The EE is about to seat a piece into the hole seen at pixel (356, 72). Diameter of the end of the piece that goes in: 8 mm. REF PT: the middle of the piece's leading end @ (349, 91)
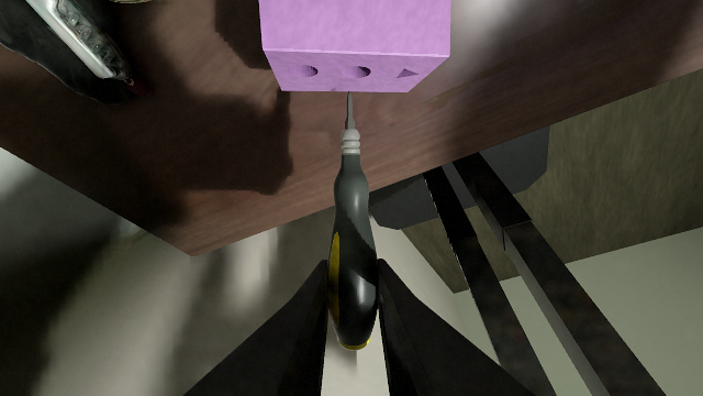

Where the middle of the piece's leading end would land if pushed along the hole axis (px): (348, 80)
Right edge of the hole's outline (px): (370, 72)
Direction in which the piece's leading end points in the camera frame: [-0.02, -0.99, -0.13]
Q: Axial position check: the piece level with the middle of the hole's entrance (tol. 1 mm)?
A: No
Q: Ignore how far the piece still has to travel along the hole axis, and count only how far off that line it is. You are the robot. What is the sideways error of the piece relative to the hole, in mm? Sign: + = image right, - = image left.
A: -3 mm
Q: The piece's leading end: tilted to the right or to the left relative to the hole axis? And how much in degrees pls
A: Right, 1°
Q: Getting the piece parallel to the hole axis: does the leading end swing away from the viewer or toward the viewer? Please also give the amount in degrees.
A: 0°
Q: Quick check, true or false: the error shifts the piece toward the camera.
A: False
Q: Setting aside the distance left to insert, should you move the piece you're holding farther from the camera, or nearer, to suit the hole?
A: Nearer
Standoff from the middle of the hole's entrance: 4 mm
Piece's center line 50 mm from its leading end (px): (351, 215)
